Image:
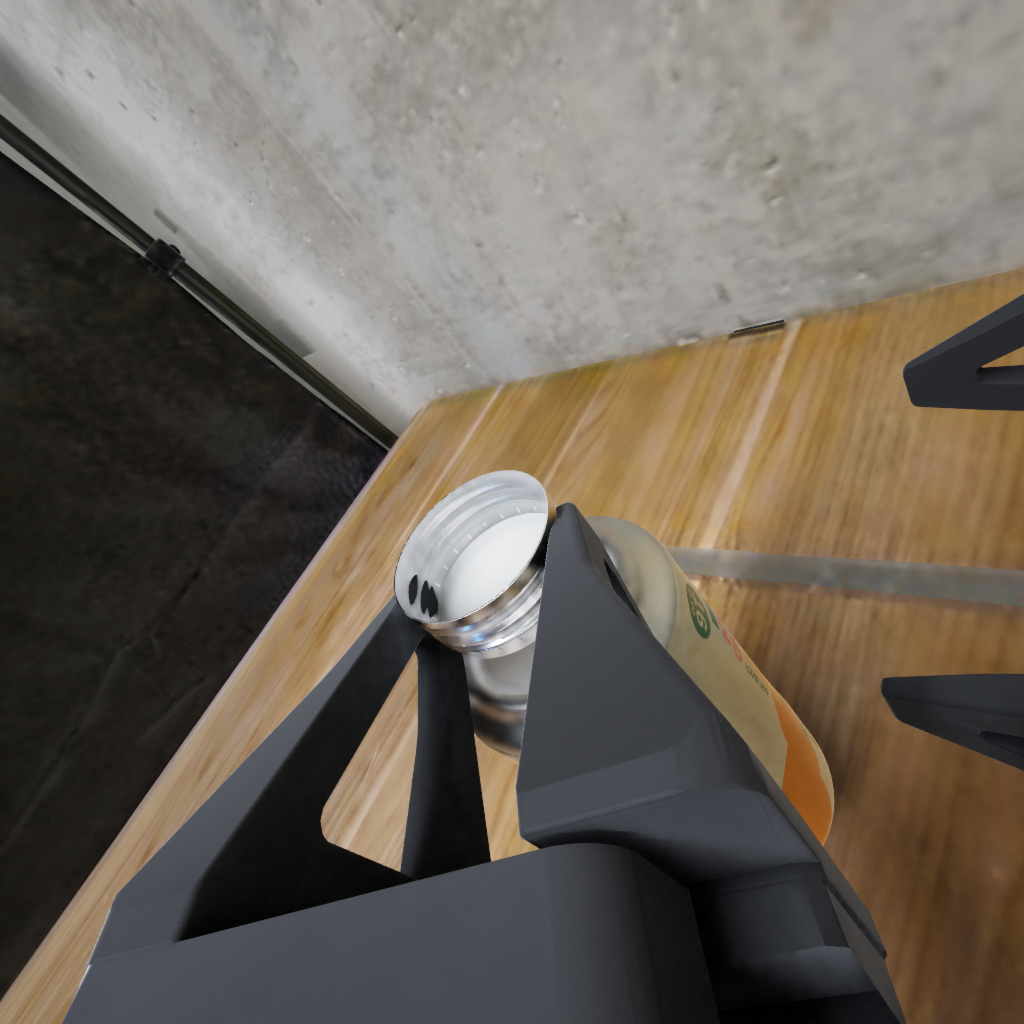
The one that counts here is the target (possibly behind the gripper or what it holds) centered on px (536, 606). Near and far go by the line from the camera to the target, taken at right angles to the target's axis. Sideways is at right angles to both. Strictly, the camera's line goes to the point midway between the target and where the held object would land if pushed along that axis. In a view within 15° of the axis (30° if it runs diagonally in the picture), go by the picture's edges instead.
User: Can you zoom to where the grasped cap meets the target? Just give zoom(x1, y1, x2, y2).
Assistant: zoom(370, 470, 720, 820)
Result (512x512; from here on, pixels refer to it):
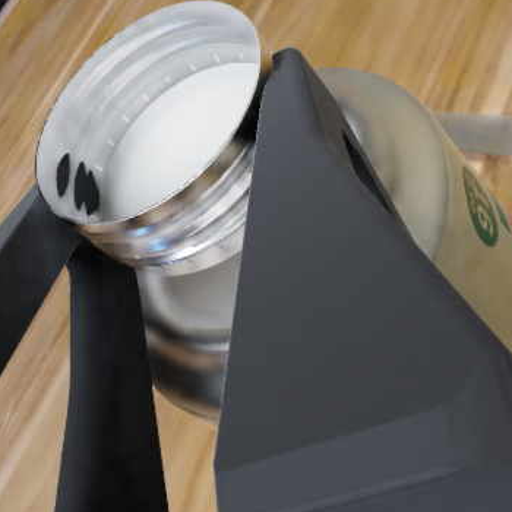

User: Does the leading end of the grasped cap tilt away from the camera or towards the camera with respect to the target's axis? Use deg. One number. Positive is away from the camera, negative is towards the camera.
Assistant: 3.7

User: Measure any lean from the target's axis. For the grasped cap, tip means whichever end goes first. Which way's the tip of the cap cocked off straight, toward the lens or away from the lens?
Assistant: Away

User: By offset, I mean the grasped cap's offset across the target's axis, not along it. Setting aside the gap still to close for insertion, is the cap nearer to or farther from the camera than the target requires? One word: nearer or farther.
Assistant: nearer

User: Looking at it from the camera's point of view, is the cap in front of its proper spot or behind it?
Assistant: front
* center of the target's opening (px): x=242, y=199
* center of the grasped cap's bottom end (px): x=204, y=167
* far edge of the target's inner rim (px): x=183, y=146
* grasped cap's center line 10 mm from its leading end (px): x=168, y=130
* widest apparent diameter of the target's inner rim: 270 px
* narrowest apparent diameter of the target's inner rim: 180 px
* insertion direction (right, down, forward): [0.59, 0.59, 0.55]
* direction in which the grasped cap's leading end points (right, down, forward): [0.53, 0.61, 0.60]
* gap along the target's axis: 13.6 mm
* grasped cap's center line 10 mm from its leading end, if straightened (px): x=164, y=131
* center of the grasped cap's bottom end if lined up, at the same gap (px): x=194, y=155
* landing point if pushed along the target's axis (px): x=254, y=210
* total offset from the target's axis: 4.0 mm
